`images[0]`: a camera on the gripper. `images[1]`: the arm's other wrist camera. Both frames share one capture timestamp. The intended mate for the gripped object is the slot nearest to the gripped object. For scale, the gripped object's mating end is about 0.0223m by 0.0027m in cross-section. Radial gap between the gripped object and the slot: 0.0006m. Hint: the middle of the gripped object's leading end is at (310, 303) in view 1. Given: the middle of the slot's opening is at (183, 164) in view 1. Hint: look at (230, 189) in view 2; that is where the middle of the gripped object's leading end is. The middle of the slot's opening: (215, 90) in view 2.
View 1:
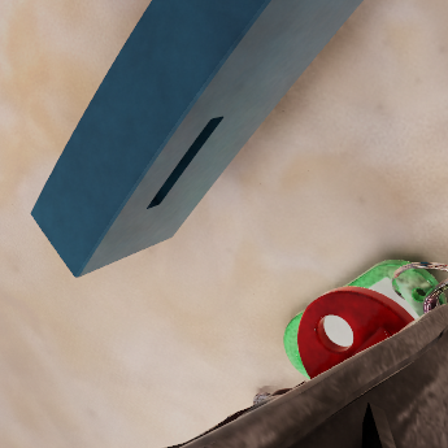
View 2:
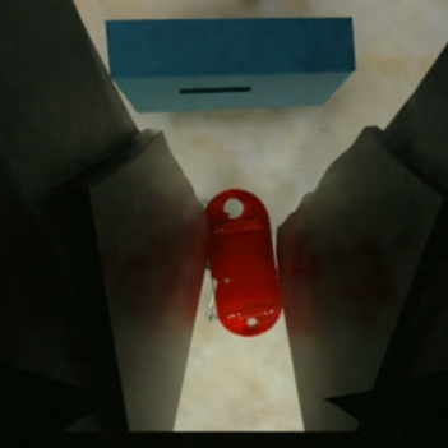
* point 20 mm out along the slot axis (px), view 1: (255, 251)
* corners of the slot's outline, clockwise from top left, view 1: (210, 118), (225, 115), (159, 204), (145, 209)
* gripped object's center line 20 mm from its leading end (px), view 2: (240, 249)
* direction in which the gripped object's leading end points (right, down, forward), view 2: [-0.16, -0.99, -0.02]
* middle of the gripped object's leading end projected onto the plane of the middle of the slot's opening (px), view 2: (222, 88)
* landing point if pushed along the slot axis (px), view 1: (185, 156)
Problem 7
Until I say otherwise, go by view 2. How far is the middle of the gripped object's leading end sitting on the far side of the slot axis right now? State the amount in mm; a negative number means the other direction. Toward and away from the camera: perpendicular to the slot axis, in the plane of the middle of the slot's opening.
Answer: -1
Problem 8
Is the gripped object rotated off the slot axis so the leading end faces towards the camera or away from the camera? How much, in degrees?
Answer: 1° away
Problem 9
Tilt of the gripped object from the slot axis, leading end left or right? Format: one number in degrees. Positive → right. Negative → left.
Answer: -5
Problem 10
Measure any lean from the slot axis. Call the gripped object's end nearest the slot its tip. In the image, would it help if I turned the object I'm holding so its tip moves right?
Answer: Yes
